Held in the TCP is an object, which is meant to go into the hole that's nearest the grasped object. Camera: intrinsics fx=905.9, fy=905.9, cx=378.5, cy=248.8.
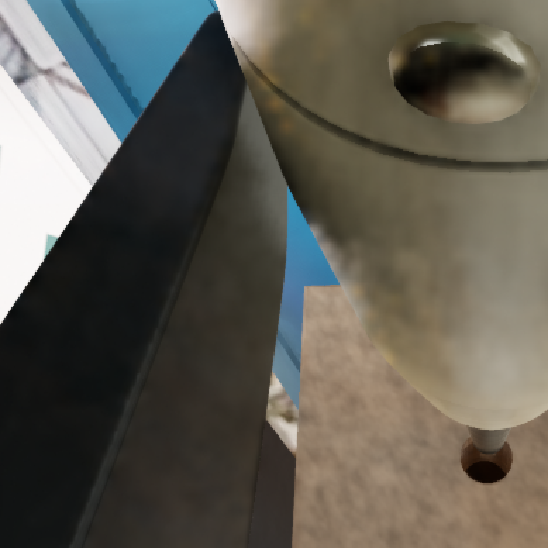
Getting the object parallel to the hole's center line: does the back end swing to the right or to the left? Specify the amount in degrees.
0°
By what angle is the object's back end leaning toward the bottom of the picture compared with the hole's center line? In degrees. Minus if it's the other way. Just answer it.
0
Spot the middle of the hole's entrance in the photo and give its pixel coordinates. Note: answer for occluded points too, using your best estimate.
[486, 457]
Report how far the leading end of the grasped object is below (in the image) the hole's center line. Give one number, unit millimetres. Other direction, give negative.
2.2
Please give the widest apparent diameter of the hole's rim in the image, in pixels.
53 px
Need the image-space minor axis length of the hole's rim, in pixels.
51 px
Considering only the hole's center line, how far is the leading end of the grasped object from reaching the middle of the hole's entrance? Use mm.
Unclear from nearly end-on: about 11 to 32 mm. A look from the side would settle it.
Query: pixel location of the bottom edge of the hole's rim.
[487, 483]
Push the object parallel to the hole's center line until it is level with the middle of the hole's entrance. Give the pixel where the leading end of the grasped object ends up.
[486, 467]
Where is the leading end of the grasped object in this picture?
[488, 437]
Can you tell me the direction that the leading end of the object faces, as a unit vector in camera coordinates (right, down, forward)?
[0.10, 0.42, 0.90]
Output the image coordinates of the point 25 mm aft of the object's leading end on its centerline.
[489, 402]
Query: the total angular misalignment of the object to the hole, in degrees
1°
